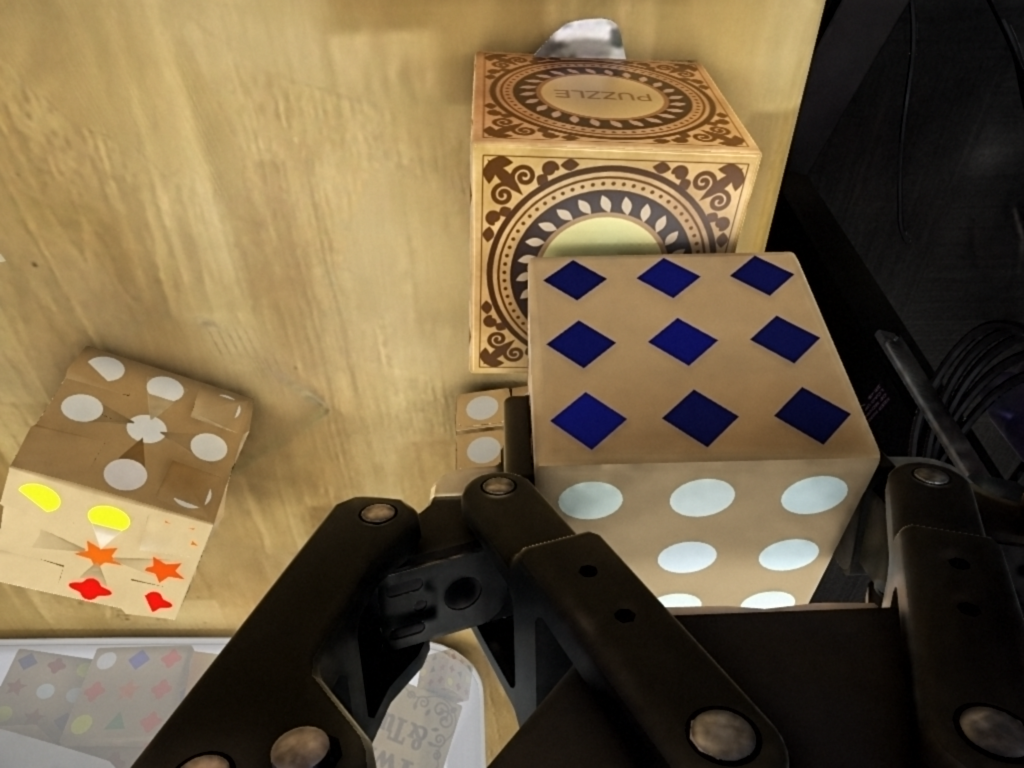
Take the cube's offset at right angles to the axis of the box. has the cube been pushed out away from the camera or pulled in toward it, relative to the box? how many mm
pushed out away from the camera, 20.4 mm

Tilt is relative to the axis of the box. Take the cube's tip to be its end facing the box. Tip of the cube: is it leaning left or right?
Right.

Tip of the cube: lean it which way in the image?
Left

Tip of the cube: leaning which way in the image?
Right

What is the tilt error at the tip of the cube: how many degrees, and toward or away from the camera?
5° toward the camera

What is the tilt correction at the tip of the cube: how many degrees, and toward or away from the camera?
5° away from the camera

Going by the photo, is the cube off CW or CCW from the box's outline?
It's off 4° CCW.

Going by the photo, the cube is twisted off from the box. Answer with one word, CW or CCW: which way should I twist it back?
CW

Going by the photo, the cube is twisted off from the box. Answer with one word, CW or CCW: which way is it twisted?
CCW

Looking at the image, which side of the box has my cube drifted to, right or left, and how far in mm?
Right, 6.4 mm

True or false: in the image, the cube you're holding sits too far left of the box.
False

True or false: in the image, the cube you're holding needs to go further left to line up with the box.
True
